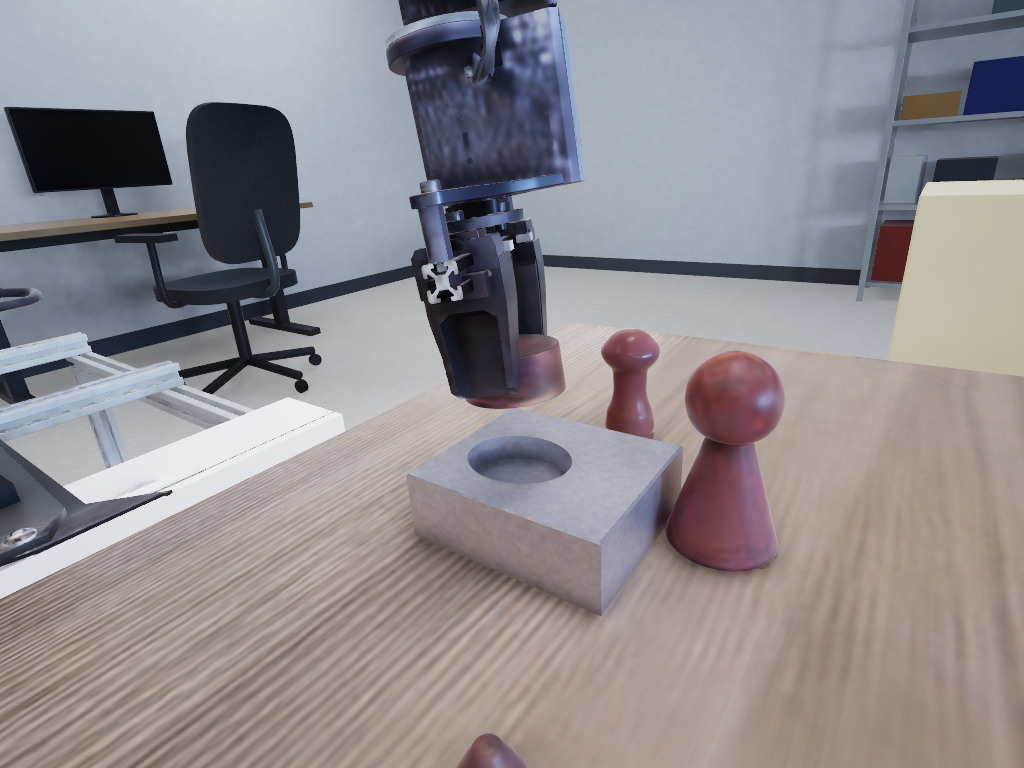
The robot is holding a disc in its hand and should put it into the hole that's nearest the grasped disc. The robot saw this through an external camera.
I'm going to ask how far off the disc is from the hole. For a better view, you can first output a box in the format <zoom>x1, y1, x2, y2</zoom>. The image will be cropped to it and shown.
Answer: <zoom>410, 330, 610, 530</zoom>
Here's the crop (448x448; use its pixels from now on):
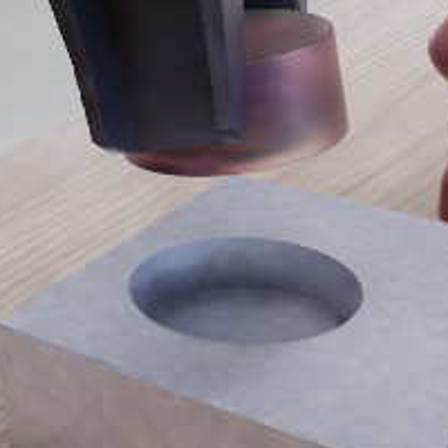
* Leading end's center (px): [234, 140]
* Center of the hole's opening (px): [243, 286]
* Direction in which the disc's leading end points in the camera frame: [0.16, 0.94, 0.30]
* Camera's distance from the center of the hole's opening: 22.2 cm

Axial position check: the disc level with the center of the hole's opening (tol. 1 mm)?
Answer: No
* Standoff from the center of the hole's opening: 27.7 mm
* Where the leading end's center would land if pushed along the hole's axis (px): [243, 286]

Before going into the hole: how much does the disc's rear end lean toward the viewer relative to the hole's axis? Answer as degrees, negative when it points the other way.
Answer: -4

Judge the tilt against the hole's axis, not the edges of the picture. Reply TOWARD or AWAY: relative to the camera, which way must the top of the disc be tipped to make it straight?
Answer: TOWARD

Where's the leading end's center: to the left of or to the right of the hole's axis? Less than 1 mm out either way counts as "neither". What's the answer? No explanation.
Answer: neither

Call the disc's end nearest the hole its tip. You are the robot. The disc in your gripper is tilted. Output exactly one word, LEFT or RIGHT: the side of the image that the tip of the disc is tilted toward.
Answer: RIGHT

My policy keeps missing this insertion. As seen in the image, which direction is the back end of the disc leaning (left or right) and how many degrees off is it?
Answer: Left, 6 degrees
